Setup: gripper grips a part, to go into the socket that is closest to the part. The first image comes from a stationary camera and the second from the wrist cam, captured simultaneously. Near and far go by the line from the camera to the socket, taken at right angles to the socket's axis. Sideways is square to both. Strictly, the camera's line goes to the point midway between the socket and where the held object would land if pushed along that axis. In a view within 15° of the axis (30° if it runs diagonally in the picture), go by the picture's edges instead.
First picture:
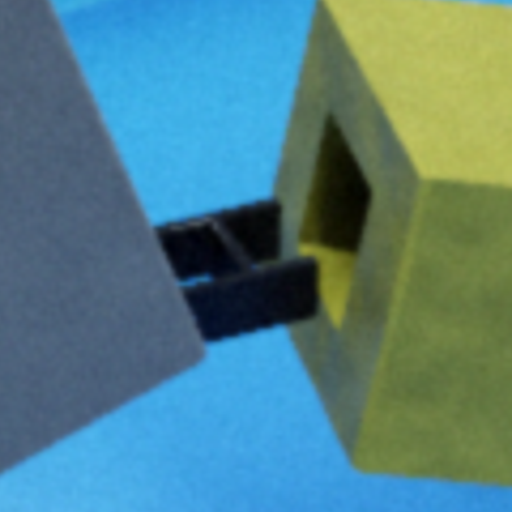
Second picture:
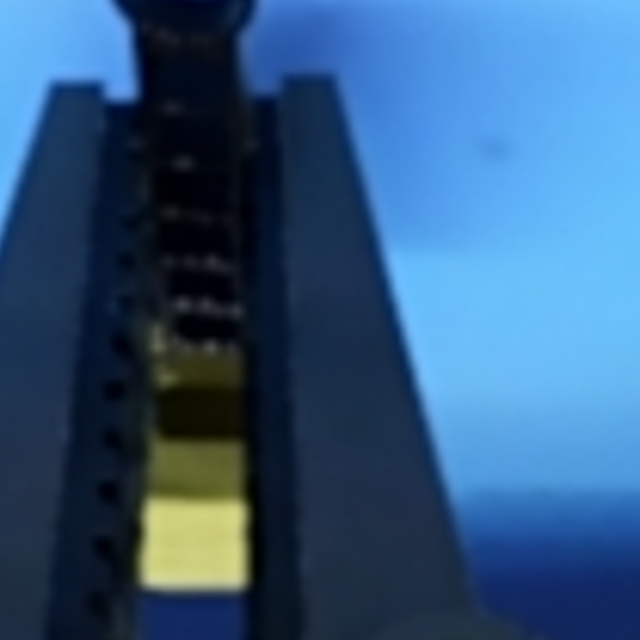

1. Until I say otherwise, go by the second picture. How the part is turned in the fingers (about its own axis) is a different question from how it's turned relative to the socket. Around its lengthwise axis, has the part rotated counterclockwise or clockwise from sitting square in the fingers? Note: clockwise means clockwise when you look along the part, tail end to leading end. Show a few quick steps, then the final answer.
Across its leading end, its midline runs from [168, 350] to [255, 360]
Square in the fingers, that would run from [167, 356] to [256, 354]
So it's rolled about 9° clockwise
Final answer: Clockwise
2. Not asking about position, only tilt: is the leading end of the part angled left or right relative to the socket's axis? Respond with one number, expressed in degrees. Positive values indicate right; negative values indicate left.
16
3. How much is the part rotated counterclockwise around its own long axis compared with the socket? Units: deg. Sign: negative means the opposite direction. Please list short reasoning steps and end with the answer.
Across its leading end, its midline runs from [168, 350] to [255, 360]
Matched to the socket, that would run from [167, 357] to [256, 353]
So it's rolled about 11° clockwise
Final answer: -11
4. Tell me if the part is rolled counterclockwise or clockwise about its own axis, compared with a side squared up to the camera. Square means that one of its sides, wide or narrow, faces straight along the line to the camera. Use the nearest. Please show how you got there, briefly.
Across its leading end, its midline runs from [168, 350] to [255, 360]
Square to the camera, that would run from [167, 358] to [256, 352]
So it's rolled about 12° clockwise
Final answer: Clockwise
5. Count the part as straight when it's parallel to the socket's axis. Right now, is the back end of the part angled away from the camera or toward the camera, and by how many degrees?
Away from the camera, 9 degrees
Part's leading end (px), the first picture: [296, 256]
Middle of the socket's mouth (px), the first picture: [333, 219]
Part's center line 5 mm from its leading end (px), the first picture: [225, 273]
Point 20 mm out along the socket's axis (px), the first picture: [38, 189]
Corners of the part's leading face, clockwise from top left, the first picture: [275, 195], [319, 261], [317, 318], [274, 252]
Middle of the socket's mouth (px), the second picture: [232, 386]
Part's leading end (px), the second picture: [211, 355]
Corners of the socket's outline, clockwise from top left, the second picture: [156, 327], [304, 331], [308, 445], [156, 443]
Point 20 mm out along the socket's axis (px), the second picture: [273, 314]
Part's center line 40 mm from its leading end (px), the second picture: [191, 32]
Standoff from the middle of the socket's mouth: 2.6 mm
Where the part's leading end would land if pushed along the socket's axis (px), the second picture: [207, 364]
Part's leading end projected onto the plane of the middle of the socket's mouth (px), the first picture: [334, 260]
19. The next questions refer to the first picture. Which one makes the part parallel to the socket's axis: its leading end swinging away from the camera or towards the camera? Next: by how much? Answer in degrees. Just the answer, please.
Towards, 3°
